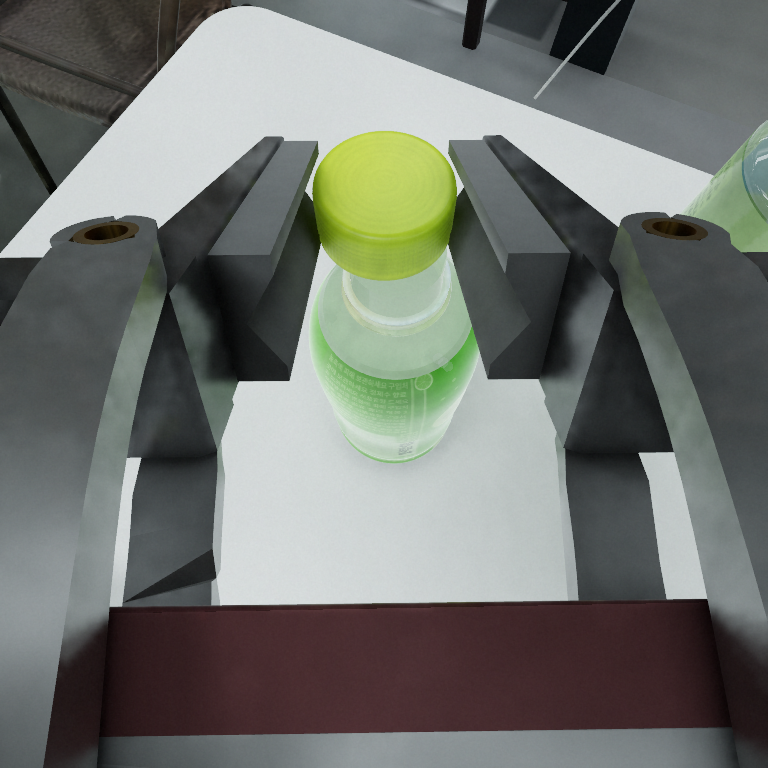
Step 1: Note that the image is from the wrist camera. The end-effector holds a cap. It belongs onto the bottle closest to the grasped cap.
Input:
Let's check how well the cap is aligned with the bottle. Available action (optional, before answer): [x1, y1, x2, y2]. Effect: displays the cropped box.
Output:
[280, 120, 490, 330]
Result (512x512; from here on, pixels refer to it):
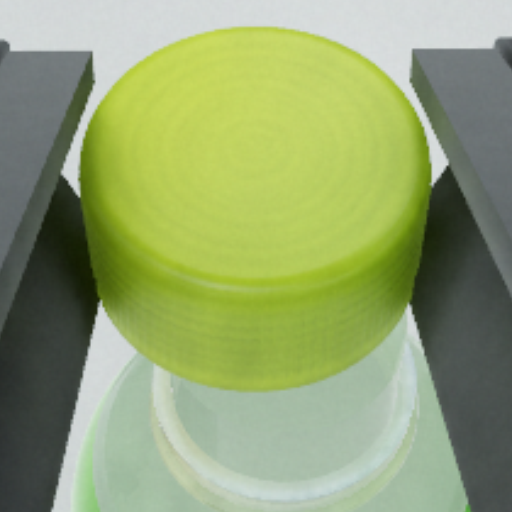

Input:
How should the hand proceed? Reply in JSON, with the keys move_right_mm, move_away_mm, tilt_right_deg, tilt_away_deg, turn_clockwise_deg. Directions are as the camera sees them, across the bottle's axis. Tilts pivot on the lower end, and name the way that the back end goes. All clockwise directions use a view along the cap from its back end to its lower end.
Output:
{"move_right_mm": 3.0, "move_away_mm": 1.7, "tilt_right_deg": 0, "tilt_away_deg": -3, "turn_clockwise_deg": 0}
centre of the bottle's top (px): (285, 323)
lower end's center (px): (255, 253)
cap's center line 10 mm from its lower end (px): (255, 174)
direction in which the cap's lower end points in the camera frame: [0.00, 0.36, 0.93]
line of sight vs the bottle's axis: 33 deg
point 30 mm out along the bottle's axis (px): (291, 113)
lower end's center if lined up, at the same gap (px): (287, 237)
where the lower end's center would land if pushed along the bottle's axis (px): (256, 337)
